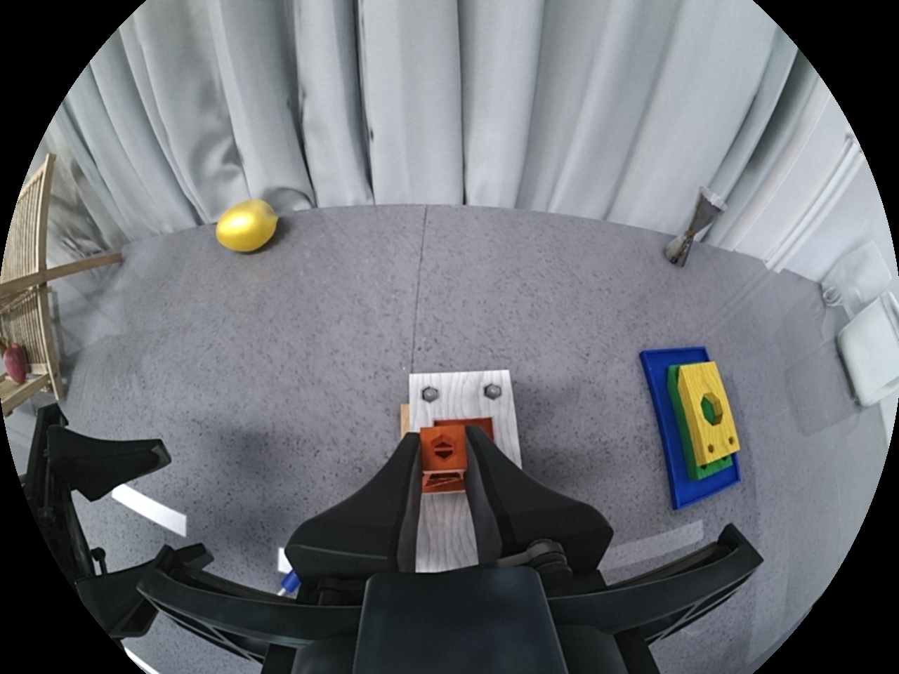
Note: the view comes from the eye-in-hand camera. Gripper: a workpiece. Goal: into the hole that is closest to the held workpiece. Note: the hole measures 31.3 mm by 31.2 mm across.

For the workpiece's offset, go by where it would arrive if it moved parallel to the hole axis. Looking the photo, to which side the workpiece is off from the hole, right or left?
Left
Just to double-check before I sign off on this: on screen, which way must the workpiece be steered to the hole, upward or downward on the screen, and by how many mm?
Upward, 9 mm
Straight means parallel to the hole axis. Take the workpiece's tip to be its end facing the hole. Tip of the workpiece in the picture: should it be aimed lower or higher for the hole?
higher
